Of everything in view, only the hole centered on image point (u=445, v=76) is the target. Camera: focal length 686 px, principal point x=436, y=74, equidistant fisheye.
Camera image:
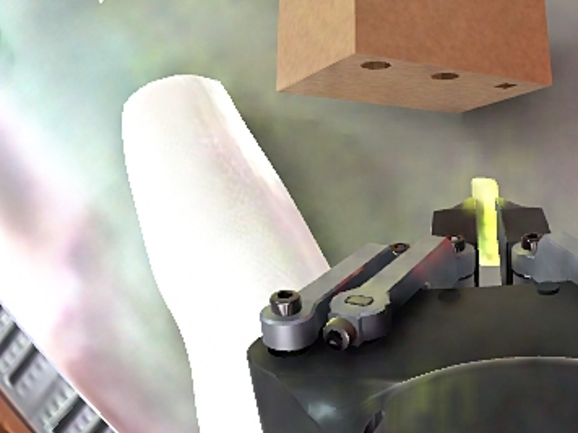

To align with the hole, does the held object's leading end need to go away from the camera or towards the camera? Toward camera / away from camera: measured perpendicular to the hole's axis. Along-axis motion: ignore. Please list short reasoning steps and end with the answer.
Leading end at x=483, y=177, hole at x=445, y=76
Gap along the axis ≈ 32.1 mm
Pushed straight in, it lands at x=478, y=85
Its miss has a component of 10.6 px away from the camera
Scale that way ≈ 0.73 px/mm
Offset = 10.6 / 0.73 = 14.5 mm
Answer: Towards

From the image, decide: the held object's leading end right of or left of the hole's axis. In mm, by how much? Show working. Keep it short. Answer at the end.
Leading end at x=483, y=177, hole at x=445, y=76
Gap along the axis ≈ 32.1 mm
Pushed straight in, it lands at x=478, y=85
Its miss has a component of 33.1 px right
Scale that way ≈ 2.99 px/mm
Offset = 33.1 / 2.99 = 11.1 mm
Answer: 11.1 mm right

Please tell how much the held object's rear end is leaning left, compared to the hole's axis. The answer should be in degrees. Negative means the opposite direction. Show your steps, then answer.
Leading end at x=483, y=177
20 mm back along its center line: x=486, y=236
If it were straight, that would be at x=486, y=237
The difference has a component of 0.6 px left
At about 3.03 px/mm, that's 0.6 / 3.03 = 0.2 mm
Its rear end leans asin(0.2 / 20) = 1° that way, so its leading end points right
Answer: 1

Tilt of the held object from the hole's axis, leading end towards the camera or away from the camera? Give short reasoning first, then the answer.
If it were straight, the held object would be seen about 84° from end-on
It's seen about 76° from end-on
Its rear end leans 84 - 76 = 8° towards the camera, so its leading end points away from the camera
Answer: Away
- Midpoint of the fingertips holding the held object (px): x=483, y=203
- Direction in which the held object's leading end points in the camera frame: [-0.02, -0.92, 0.39]
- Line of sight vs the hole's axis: 75°
